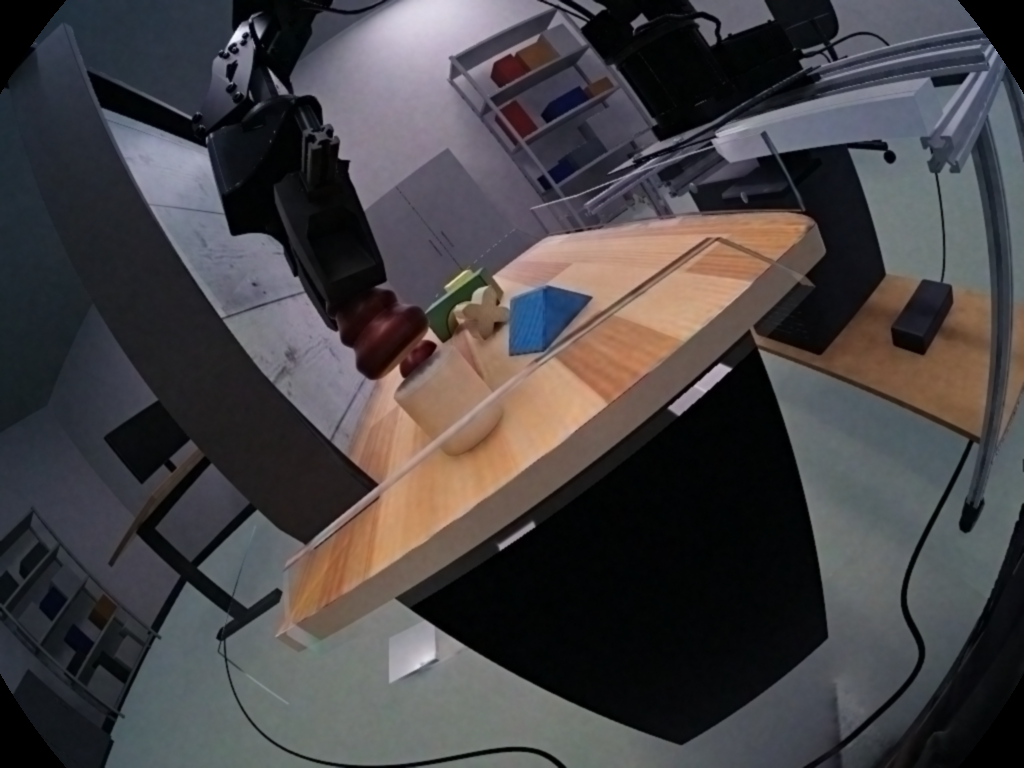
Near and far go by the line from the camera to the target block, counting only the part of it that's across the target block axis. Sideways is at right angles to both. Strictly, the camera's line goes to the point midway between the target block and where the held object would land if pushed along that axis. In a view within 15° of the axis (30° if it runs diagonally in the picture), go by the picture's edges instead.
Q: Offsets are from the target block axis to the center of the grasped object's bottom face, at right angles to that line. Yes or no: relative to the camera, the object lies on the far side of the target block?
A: Yes
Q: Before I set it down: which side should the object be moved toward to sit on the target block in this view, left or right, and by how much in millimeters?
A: Right, 1.1 millimeters
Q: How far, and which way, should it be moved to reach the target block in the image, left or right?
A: 1.1 mm right
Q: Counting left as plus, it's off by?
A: 1.1 mm
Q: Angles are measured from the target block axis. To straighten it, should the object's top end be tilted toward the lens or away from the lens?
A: Toward the lens, 13 degrees.
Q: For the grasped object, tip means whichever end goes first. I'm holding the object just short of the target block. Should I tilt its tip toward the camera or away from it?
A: Away from the camera.
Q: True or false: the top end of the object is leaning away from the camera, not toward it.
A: True
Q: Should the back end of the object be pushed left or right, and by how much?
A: Right, 4°
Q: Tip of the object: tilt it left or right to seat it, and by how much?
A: Left by 4°
